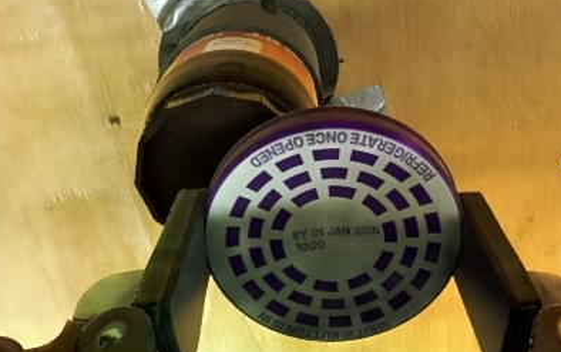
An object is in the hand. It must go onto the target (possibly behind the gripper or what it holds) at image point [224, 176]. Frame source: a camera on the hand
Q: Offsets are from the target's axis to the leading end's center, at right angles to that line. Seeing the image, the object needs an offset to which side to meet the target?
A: The left

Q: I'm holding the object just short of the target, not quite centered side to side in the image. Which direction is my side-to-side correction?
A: Leftward.

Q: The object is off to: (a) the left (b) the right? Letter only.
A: b

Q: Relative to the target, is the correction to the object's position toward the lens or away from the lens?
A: Away from the lens

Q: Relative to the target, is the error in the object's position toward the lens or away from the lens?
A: Toward the lens

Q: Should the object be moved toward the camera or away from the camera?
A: away from the camera

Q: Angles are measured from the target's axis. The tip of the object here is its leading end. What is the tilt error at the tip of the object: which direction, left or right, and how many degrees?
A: Right, 4°

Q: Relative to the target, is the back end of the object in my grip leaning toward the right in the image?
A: No
